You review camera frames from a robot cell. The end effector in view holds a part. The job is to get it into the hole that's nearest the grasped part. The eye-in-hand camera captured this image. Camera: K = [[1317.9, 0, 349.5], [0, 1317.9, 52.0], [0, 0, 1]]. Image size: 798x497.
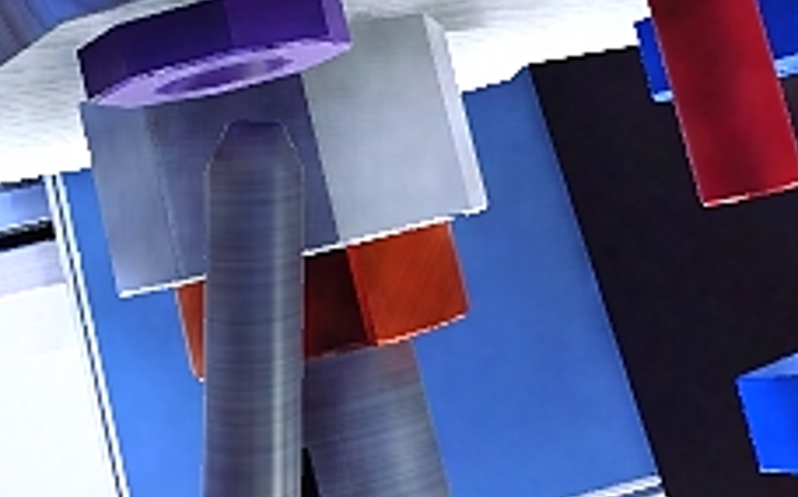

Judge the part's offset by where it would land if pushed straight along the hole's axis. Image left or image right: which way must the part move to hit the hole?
Image left

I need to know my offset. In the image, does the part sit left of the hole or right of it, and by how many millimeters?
Right of it, 1.6 mm

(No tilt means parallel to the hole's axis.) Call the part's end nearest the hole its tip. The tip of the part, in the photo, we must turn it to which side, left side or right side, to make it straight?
left

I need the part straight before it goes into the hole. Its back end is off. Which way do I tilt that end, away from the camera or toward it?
Toward the camera.

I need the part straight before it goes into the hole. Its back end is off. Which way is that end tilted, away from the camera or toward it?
Away from the camera.
